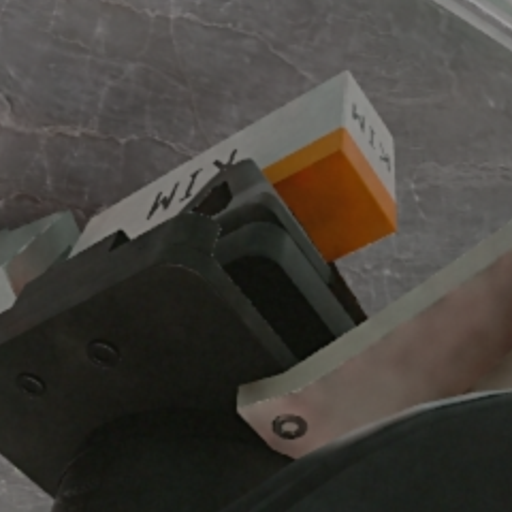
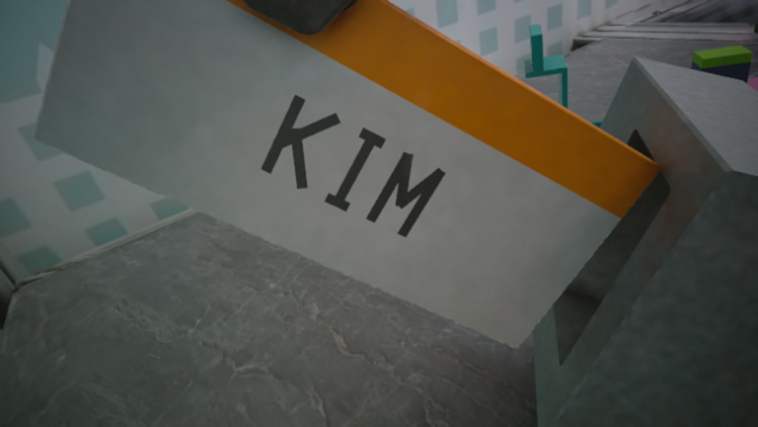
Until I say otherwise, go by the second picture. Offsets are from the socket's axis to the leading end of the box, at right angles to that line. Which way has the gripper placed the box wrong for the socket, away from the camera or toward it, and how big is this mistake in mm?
Toward the camera, 4.4 mm.

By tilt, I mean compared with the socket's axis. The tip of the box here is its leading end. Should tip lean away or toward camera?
toward

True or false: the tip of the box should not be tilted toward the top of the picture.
False

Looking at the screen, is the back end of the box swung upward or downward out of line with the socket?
upward

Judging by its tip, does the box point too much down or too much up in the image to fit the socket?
down

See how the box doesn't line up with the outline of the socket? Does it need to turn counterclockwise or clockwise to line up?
clockwise
